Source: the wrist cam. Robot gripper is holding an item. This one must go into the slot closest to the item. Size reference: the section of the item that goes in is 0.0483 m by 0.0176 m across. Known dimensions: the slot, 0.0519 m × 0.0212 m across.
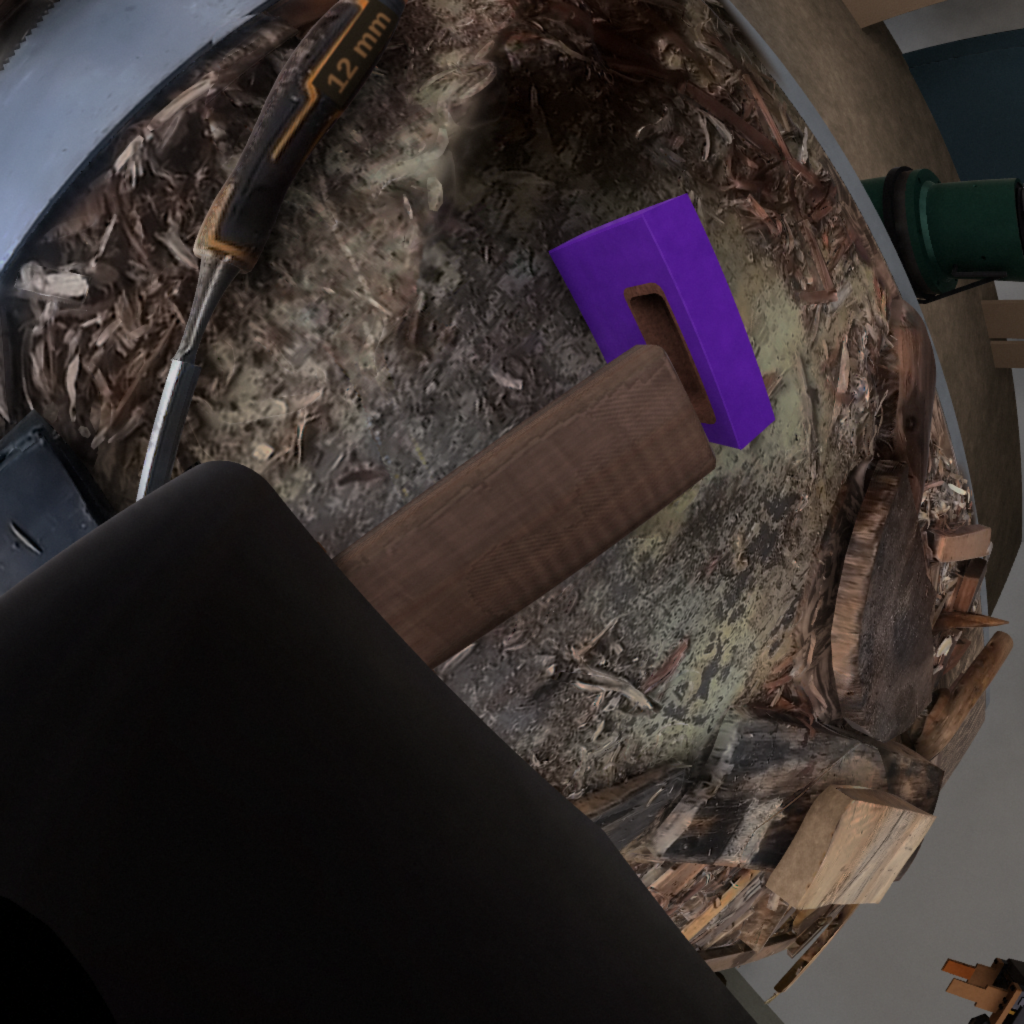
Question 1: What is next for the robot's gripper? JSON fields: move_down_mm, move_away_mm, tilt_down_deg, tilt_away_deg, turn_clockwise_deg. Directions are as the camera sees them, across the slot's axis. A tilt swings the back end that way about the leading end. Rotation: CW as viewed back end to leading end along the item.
{"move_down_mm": -15.9, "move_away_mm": 18.3, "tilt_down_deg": 1, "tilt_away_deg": -7, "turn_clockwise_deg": 2}
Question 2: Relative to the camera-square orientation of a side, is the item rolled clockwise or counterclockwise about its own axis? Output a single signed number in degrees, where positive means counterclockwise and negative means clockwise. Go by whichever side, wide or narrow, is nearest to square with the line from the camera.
-24.4
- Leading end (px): [682, 404]
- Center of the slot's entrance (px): [670, 356]
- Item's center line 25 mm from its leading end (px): [623, 445]
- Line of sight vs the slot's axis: 56.7 degrees
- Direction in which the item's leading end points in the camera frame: [0.82, -0.58, 0.02]
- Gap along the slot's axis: 20 mm
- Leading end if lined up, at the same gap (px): [633, 382]
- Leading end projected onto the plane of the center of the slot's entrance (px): [719, 375]
